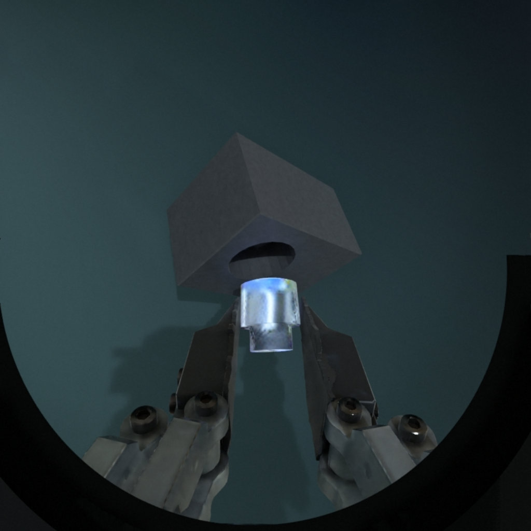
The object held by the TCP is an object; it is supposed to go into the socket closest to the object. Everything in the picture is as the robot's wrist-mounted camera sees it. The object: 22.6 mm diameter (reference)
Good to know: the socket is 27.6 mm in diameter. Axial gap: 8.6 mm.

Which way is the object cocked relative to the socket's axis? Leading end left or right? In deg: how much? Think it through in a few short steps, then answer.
Leading end at (268,282)
20 mm back along its center line: (270,334)
If it were straight, that would be at (281,330)
The difference has a component of 11.5 px left
At about 2.68 px/mm, that's 11.5 / 2.68 = 4.3 mm
Its rear end leans asin(4.3 / 20) = 12° that way, so its leading end points right
Final answer: Right, 12°
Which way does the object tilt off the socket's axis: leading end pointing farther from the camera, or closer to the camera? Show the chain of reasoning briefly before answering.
If it were straight, the object would be seen about 64° from end-on
It's seen about 76° from end-on
Its rear end leans 76 - 64 = 12° farther from the camera, so its leading end points closer to the camera
Final answer: Closer
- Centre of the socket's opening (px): (262,262)
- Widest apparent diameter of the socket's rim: 69 px
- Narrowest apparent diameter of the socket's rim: 34 px
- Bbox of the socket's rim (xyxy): [228, 241, 295, 279]
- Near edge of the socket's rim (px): (257,244)
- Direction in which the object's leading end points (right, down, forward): [-0.05, -0.96, 0.28]
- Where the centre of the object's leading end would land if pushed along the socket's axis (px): (263,264)
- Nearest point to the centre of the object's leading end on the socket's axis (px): (267,280)
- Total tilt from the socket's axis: 17°
